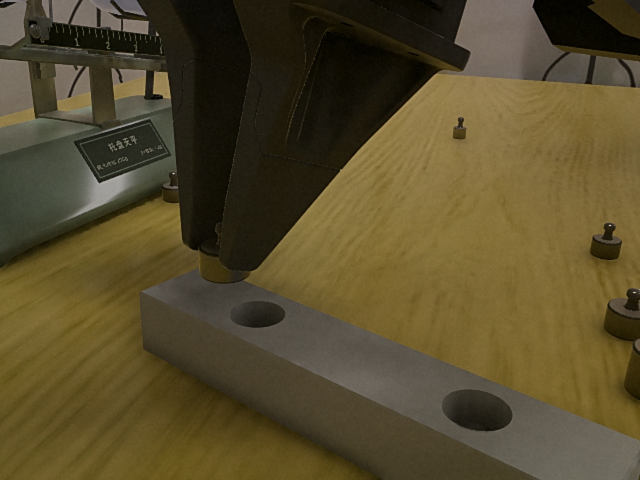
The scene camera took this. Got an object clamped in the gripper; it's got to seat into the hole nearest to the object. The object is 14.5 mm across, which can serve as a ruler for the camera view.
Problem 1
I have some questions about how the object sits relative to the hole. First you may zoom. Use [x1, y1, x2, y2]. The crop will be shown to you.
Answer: [150, 190, 340, 380]
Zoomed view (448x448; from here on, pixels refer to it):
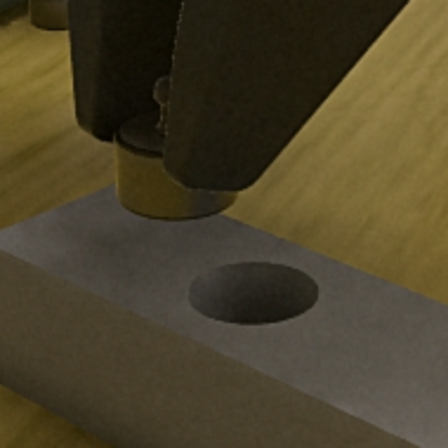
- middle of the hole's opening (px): (253, 292)
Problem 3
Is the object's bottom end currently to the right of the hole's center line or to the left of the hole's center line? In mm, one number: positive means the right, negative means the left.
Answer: -8.6
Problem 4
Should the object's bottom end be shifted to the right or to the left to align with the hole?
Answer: right
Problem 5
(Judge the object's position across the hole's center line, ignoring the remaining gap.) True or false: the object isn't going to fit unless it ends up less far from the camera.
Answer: True
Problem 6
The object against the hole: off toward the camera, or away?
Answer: away
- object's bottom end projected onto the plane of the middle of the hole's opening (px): (179, 256)
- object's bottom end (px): (178, 195)
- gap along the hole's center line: 8.1 mm
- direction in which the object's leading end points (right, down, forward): [-0.03, 0.92, 0.39]
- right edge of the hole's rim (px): (319, 290)
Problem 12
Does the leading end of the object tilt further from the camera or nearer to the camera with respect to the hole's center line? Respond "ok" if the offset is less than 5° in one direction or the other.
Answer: ok
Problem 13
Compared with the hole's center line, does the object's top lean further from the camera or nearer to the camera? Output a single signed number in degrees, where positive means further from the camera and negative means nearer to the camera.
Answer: -1
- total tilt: 1°
